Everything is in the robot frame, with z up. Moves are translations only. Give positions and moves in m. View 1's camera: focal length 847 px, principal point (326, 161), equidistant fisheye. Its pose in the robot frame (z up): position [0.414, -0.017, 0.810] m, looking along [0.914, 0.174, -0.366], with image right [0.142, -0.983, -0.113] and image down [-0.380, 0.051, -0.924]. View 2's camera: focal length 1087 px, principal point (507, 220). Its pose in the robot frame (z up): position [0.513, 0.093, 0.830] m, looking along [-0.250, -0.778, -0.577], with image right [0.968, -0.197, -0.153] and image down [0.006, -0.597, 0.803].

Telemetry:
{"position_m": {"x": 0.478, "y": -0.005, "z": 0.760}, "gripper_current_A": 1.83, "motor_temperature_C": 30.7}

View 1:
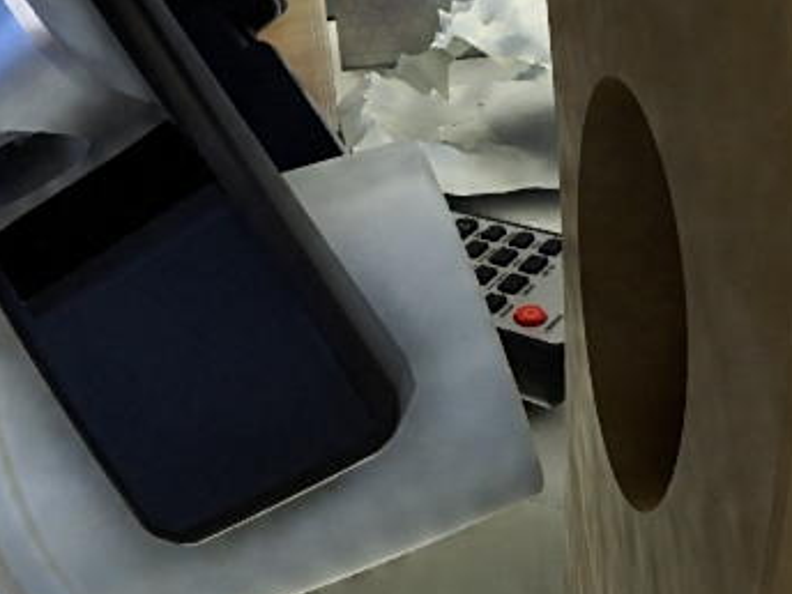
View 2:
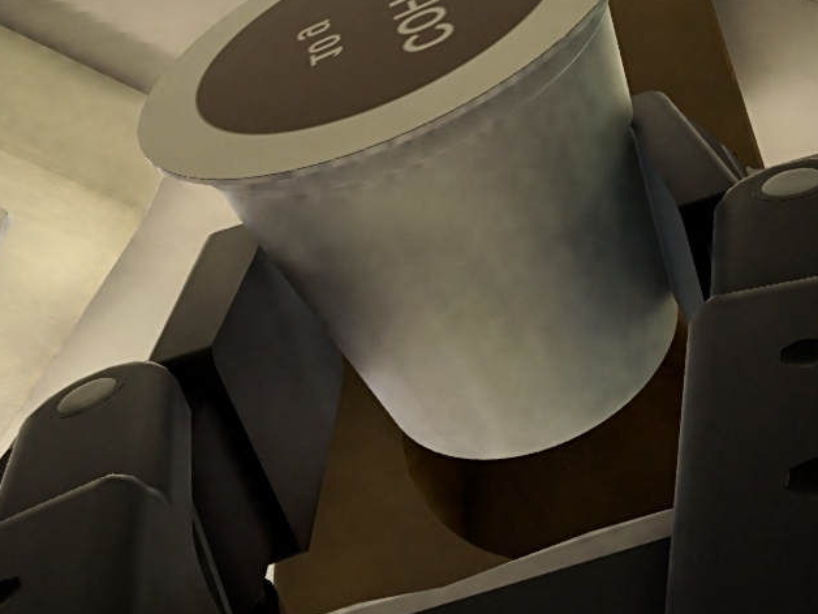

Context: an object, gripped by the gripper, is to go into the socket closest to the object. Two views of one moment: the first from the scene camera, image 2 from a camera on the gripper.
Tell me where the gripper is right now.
{"x": 0.478, "y": -0.005, "z": 0.760}
